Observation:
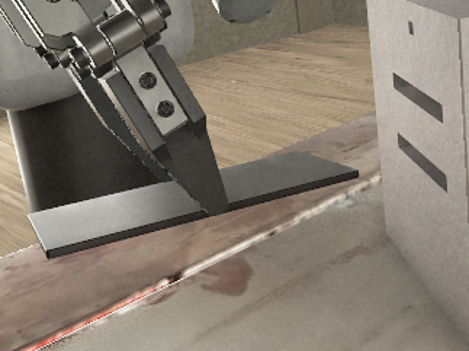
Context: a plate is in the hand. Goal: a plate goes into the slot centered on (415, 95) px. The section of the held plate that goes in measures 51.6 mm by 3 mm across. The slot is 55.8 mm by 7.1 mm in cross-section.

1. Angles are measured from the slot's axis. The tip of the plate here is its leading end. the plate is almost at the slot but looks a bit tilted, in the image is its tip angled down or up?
its tip is angled up.
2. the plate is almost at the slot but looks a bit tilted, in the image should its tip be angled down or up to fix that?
its tip should be angled down.
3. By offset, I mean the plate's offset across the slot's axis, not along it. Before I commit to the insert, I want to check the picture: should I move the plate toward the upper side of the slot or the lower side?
Move it toward the upper side in the picture.
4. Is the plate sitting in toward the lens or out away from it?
out
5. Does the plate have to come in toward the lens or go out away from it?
in
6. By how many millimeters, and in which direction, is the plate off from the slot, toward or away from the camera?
12 mm away from the camera
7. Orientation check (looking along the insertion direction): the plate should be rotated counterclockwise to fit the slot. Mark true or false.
False
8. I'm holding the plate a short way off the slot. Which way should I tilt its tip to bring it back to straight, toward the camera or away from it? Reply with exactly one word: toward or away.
toward
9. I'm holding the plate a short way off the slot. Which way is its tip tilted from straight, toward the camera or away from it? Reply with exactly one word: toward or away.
away
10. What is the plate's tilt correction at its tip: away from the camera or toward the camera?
The tip needs 15° toward the camera.
